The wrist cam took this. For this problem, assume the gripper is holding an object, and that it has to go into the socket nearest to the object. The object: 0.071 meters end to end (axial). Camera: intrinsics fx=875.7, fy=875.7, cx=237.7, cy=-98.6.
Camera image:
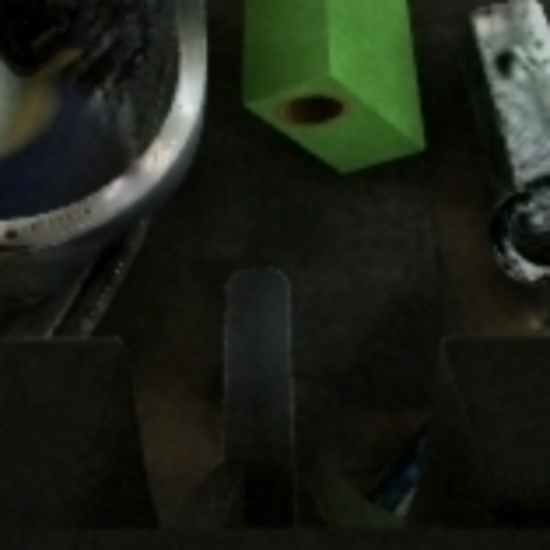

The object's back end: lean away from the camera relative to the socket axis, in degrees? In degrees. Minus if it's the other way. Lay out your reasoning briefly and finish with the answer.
If it were straight, the object would be seen about 71° from end-on
It's seen about 73° from end-on
Its back end leans 73 - 71 = 2° away from the camera, so its leading end points toward the camera
Final answer: 2
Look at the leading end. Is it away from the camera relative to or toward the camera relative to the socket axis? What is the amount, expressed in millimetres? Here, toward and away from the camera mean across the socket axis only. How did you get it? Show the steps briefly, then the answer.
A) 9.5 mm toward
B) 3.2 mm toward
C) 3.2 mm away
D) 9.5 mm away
Leading end at (257, 274), socket at (311, 110)
Gap along the axis ≈ 38.6 mm
Pushed straight in, it lands at (259, 88)
Its miss has a component of 22.2 px toward the camera
Scale that way ≈ 2.33 px/mm
Offset = 22.2 / 2.33 = 9.5 mm
Final answer: A
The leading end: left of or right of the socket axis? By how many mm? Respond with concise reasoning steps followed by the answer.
Leading end at (257, 274), socket at (311, 110)
Gap along the axis ≈ 38.6 mm
Pushed straight in, it lands at (259, 88)
Its miss has a component of 52.1 px left
Scale that way ≈ 4.62 px/mm
Offset = 52.1 / 4.62 = 11.3 mm
Final answer: 11.3 mm left
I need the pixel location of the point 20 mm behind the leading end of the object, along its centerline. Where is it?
(258, 397)
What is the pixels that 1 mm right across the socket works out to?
4.6
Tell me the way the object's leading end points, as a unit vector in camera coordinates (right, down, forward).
[0.01, -0.76, 0.64]
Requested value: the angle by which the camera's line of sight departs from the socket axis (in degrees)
61
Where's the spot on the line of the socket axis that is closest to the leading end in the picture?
(318, 292)
